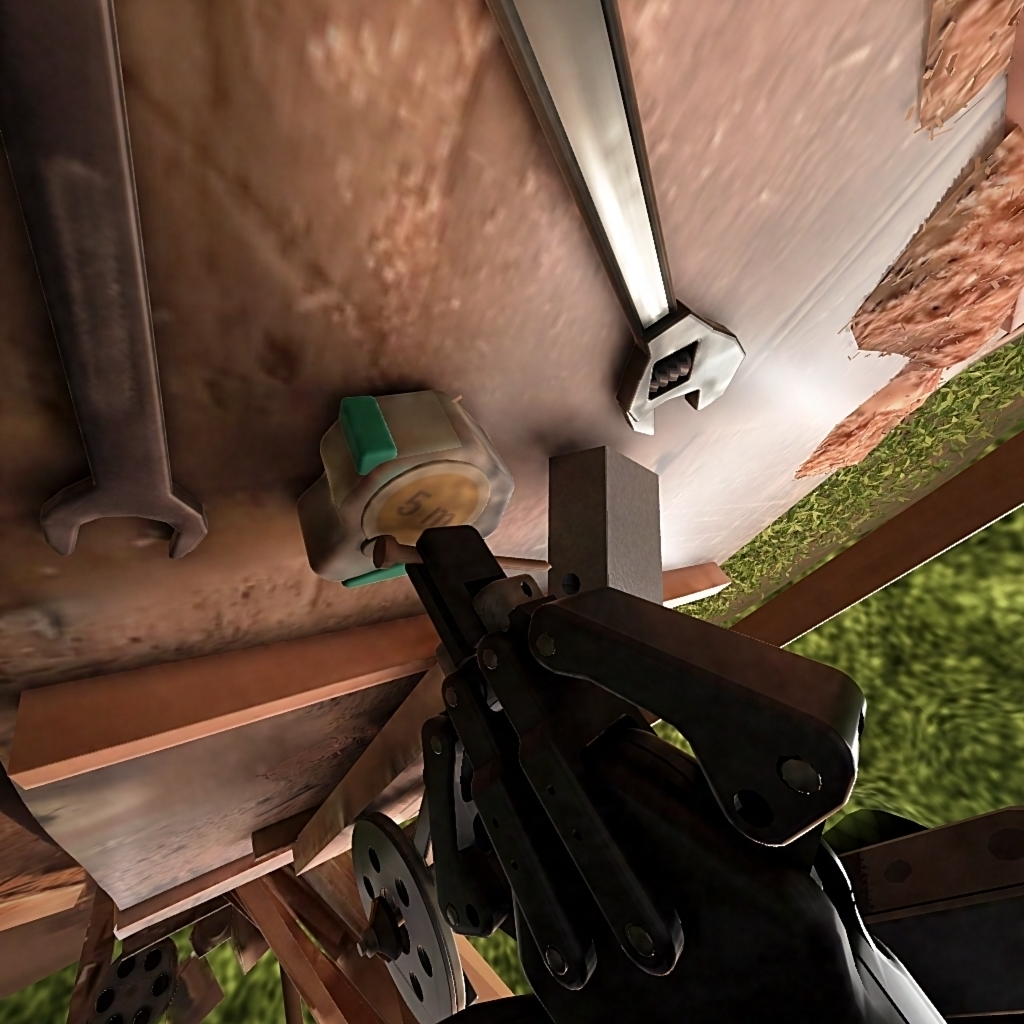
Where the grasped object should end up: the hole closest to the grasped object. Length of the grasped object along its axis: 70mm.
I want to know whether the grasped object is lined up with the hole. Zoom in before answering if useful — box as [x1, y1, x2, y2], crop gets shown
[470, 510, 610, 650]
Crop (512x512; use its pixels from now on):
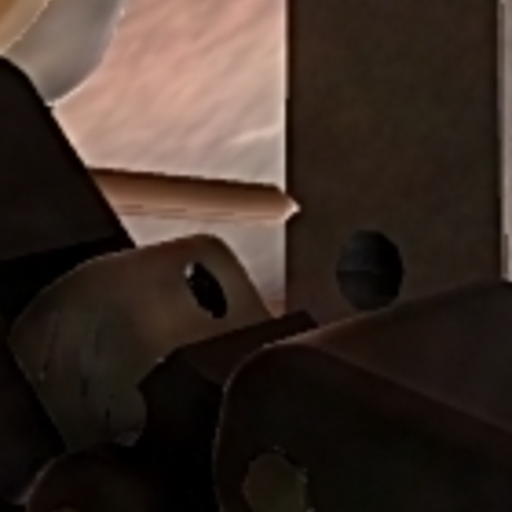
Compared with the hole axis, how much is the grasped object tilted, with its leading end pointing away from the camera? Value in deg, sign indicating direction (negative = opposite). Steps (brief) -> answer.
Leading end at (299, 208)
20 mm back along its center line: (156, 195)
If it were straight, that would be at (183, 196)
The difference has a component of 29.8 px further from the camera
At about 7.84 px/mm, that's 29.8 / 7.84 = 3.8 mm
Its tail end leans asin(3.8 / 20) = 11° that way, so its leading end points nearer to the camera
=> -11
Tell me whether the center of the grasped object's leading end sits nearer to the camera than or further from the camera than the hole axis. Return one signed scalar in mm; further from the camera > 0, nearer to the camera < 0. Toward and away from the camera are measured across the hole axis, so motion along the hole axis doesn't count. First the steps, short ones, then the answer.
Leading end at (299, 208), hole at (369, 271)
Gap along the axis ≈ 19.1 mm
Pushed straight in, it lands at (392, 217)
Its miss has a component of 21.0 px nearer to the camera
Scale that way ≈ 7.36 px/mm
Offset = 21.0 / 7.36 = 2.9 mm
=> -2.9
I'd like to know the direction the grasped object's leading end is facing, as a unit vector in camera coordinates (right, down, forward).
[0.77, 0.14, 0.62]
